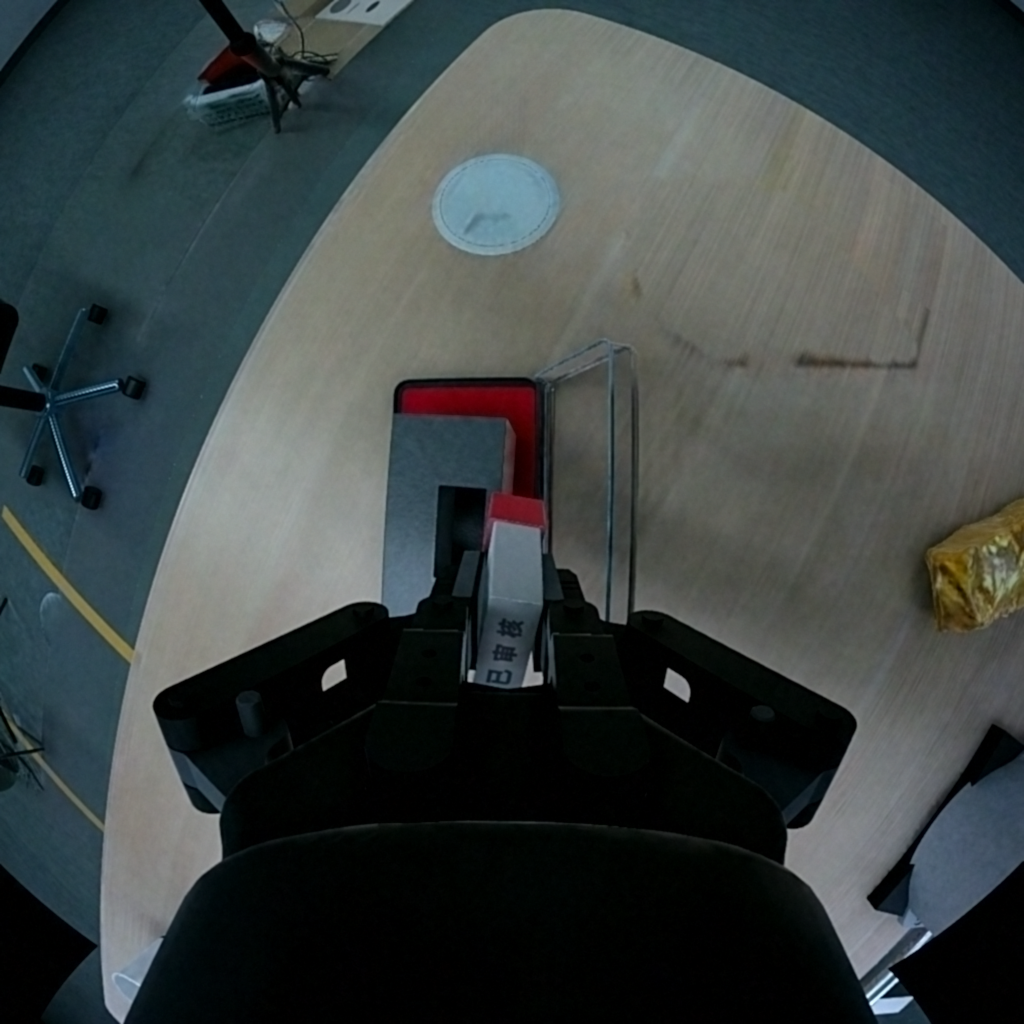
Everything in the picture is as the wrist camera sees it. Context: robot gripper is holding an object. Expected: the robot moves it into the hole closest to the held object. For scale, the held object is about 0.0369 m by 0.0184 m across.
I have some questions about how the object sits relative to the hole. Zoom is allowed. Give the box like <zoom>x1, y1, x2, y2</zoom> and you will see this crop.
<zoom>330, 320, 660, 650</zoom>
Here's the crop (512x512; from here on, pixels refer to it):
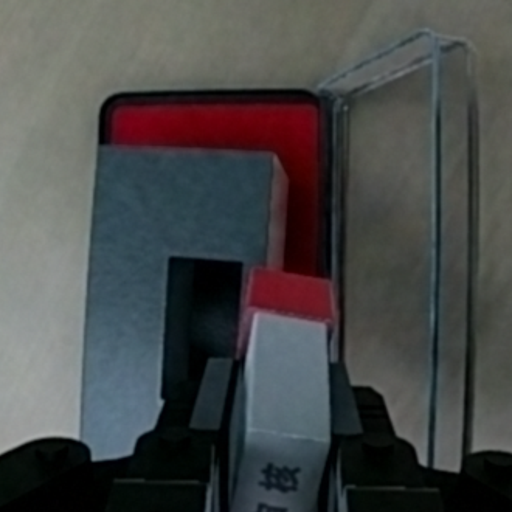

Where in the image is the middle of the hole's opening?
[200, 331]

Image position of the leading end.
[277, 343]

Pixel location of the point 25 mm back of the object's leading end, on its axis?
[275, 398]

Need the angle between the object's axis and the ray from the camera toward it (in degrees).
27

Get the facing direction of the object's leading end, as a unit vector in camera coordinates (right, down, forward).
[0.01, -0.40, 0.91]

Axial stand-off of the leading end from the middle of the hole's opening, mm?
Unclear when looking along the axis: roughly 12 to 33 mm. A side view would settle it.

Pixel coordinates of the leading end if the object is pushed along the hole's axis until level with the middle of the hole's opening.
[282, 338]

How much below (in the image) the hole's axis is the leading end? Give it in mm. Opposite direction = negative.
2

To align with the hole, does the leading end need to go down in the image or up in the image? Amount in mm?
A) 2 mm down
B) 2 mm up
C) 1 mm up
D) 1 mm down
B

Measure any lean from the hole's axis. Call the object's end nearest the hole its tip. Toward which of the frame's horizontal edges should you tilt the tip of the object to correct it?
Toward the bottom edge

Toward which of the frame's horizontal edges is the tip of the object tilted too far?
Toward the top edge

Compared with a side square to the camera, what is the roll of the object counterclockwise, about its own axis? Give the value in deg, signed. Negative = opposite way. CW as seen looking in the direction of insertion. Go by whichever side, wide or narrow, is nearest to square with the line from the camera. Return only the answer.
-8

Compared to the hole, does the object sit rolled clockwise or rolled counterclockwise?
clockwise

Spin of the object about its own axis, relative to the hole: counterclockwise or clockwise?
clockwise

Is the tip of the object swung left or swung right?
It's swung left.

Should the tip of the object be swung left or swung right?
It should be swung right.
